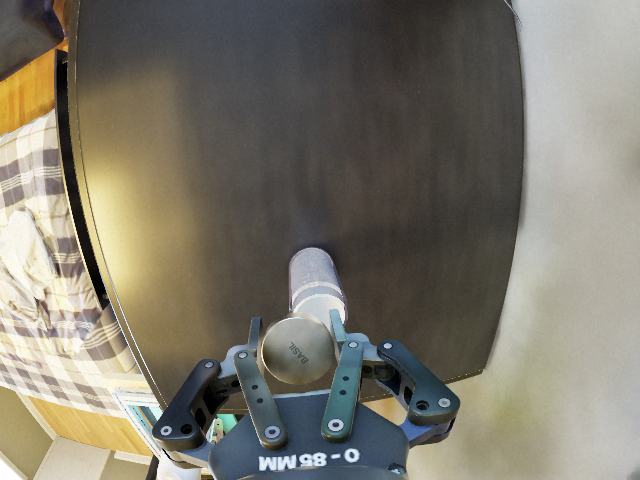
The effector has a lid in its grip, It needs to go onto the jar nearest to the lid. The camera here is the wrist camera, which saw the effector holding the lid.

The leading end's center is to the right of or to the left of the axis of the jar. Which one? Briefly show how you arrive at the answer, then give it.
Leading end at x=297, y=345, jar at x=318, y=308
Gap along the axis ≈ 35.9 mm
Pushed straight on, it lands at x=295, y=314
Its miss has a component of 23.4 px to the left
Scale that way ≈ 1.35 px/mm
Offset = 23.4 / 1.35 = 17.3 mm
Answer: left

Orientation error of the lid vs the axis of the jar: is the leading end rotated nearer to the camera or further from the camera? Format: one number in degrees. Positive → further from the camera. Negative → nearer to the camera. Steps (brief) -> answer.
If it were straight, the lid would be seen about 39° from end-on
It's seen about 19° from end-on
Its tail end leans 39 - 19 = 20° nearer to the camera, so its leading end points further from the camera
Answer: 20

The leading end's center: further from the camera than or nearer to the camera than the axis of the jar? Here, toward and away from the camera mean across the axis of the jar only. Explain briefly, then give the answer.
Leading end at x=297, y=345, jar at x=318, y=308
Gap along the axis ≈ 35.9 mm
Pushed straight on, it lands at x=295, y=314
Its miss has a component of 3.5 px further from the camera
Scale that way ≈ 1.12 px/mm
Offset = 3.5 / 1.12 = 3.1 mm
Answer: further

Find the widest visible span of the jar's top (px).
57 px

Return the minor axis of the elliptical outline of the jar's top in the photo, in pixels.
47 px

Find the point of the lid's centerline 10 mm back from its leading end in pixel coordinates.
x=297, y=350

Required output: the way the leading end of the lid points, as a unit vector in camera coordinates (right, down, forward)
[-0.07, 0.01, 1.00]

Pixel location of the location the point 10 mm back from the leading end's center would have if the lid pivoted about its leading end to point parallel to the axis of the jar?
x=298, y=355
